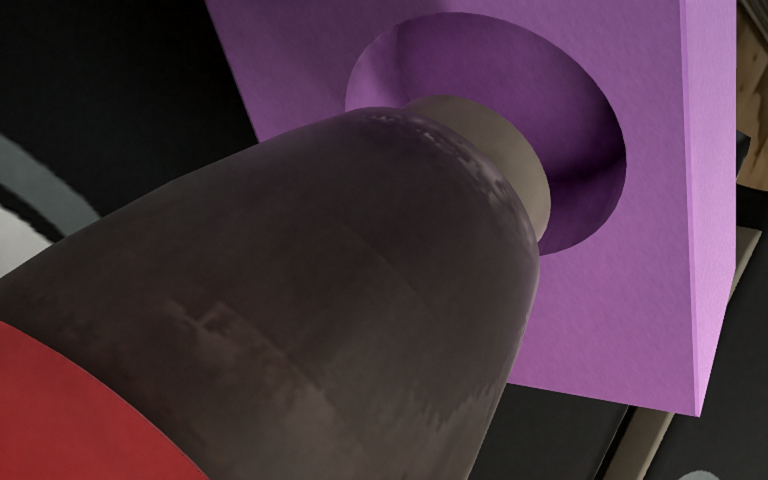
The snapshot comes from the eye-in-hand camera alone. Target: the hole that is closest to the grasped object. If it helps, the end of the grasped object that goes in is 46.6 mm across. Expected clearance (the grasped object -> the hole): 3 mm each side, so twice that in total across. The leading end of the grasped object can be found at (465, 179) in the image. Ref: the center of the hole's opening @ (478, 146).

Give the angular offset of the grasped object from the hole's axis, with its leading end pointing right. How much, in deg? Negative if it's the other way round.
10

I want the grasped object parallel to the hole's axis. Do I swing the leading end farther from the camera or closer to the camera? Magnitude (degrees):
1° closer

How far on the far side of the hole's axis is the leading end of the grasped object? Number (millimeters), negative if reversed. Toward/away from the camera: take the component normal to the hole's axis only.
-2.9

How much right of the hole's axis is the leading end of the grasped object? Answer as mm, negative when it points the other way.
0.9

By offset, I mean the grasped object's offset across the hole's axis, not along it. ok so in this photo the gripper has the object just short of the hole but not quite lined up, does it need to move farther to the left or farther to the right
farther to the left
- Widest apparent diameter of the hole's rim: 298 px
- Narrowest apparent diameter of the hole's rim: 225 px
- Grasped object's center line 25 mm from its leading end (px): (384, 261)
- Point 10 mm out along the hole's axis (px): (458, 180)
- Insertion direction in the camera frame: [0.41, -0.64, 0.65]
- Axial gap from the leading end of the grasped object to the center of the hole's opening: 11.9 mm
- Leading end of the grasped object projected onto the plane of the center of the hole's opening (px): (488, 138)
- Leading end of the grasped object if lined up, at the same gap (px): (454, 186)
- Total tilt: 10°
